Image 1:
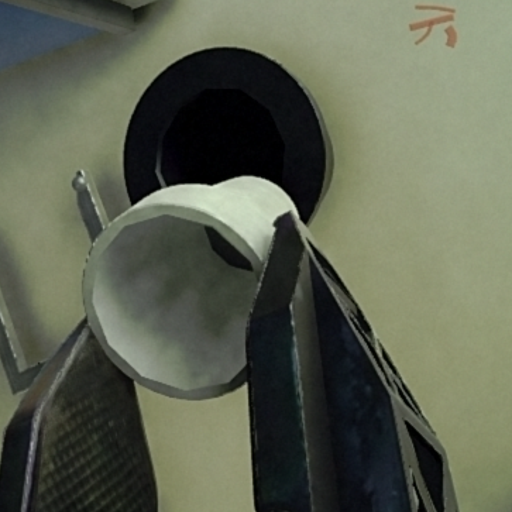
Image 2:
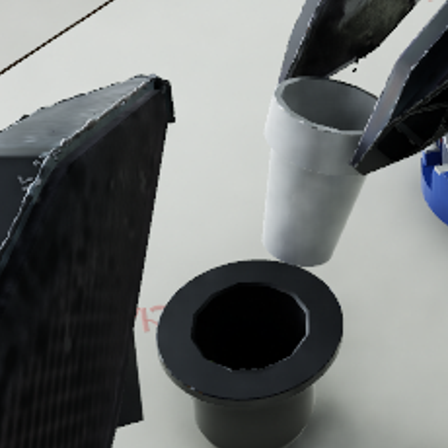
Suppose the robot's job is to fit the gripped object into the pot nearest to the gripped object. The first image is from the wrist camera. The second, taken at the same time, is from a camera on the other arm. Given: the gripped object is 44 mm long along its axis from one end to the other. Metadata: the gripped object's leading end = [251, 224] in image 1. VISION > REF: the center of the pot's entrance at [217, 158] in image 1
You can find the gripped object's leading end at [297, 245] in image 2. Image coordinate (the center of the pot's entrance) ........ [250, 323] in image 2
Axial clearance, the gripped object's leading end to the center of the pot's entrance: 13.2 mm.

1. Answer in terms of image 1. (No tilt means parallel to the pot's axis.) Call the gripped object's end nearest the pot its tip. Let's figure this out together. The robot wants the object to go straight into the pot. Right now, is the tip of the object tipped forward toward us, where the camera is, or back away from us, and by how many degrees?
Back away from us, 7.7 degrees.

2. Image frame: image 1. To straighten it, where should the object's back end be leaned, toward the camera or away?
It should be leaned away from the camera.

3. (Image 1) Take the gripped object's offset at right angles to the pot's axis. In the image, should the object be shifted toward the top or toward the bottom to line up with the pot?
Toward the top

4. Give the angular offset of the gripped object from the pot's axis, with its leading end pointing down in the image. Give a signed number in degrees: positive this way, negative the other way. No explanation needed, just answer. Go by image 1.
-14.5

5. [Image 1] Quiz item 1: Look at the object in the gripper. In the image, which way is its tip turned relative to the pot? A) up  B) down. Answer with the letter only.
A

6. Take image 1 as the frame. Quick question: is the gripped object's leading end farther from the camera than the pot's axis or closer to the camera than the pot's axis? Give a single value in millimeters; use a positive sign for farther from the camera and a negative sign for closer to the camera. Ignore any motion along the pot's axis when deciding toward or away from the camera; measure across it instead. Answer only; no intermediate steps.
-13.9

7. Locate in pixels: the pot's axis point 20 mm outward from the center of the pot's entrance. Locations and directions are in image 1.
[174, 155]

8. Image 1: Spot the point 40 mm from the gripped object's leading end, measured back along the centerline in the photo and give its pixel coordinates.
[184, 295]

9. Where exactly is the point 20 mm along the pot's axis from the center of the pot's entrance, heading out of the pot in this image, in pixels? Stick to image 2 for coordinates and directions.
[247, 266]

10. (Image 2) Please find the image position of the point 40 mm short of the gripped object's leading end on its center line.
[331, 117]

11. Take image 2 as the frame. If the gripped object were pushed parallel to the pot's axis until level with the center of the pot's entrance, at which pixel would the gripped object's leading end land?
[298, 282]

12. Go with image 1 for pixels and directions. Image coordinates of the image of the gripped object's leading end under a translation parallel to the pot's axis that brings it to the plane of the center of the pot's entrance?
[276, 222]

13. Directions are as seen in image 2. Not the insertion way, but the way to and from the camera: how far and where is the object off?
14.3 mm too far from the camera
